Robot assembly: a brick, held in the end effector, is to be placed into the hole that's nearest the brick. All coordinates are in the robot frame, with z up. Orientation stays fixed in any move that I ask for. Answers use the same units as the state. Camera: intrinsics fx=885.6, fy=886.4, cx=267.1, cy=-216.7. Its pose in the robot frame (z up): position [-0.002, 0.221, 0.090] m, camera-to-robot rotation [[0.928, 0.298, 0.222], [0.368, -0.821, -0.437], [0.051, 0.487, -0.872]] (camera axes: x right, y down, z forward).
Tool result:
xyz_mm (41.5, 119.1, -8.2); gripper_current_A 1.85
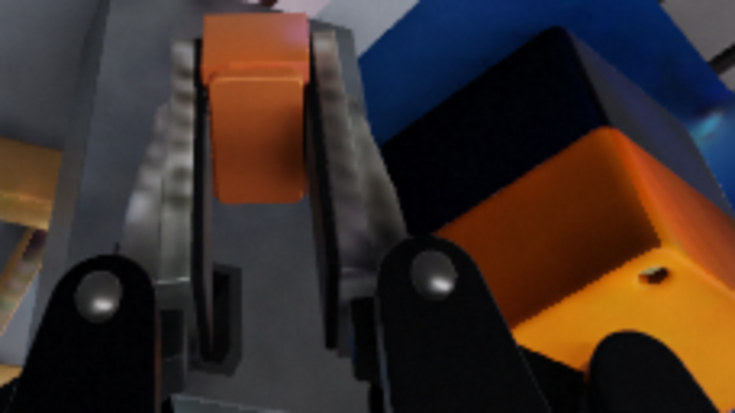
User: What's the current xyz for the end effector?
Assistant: (41.5, 119.1, -8.2)

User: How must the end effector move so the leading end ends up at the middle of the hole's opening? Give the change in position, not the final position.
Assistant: (-1.9, -36.9, 1.5)
